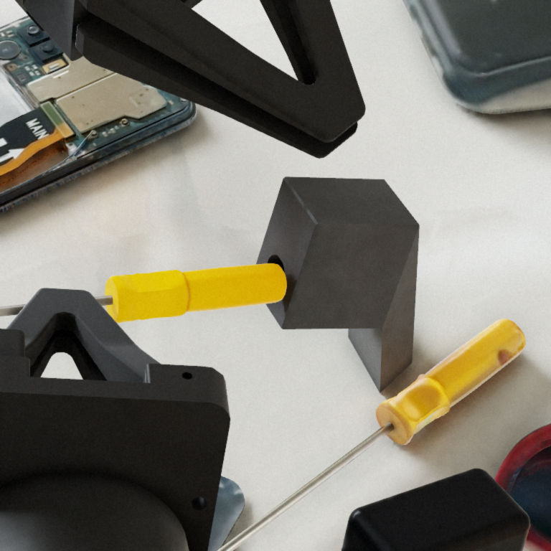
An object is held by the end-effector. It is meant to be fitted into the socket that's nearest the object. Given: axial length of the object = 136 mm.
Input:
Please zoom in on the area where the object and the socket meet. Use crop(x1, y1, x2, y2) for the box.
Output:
crop(130, 160, 340, 370)
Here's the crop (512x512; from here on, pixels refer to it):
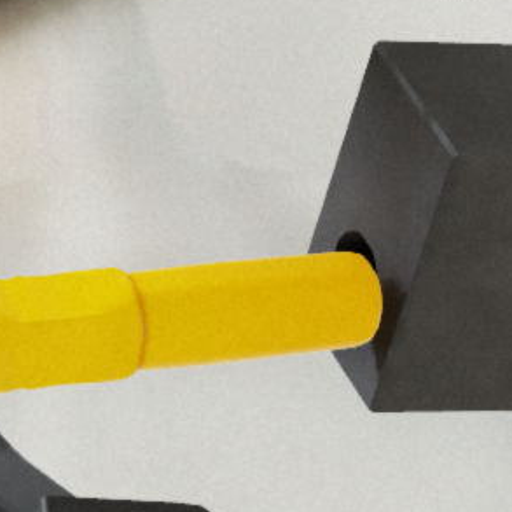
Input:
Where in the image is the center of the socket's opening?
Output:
(352, 283)
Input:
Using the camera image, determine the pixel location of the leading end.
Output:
(370, 297)
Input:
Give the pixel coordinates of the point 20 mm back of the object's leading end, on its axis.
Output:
(211, 314)
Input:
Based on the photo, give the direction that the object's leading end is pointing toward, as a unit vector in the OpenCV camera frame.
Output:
[0.92, -0.10, 0.37]
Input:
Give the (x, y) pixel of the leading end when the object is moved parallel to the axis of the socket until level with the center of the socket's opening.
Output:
(383, 297)
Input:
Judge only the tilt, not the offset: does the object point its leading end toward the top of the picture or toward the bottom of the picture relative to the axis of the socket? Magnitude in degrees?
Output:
Up, 5.8 degrees
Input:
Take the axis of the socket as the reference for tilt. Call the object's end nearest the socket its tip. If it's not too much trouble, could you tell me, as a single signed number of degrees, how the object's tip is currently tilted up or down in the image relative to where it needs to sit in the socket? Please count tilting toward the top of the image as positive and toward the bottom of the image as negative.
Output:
+5.8°
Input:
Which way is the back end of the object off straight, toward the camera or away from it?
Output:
Away from the camera, by 5.6°.
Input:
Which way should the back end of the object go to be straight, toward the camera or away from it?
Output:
Toward the camera, by 5.6°.
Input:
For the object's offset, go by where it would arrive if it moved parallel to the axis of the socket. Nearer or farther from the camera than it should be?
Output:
nearer
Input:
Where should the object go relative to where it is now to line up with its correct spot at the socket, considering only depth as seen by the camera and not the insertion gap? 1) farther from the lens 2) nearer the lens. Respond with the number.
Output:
1
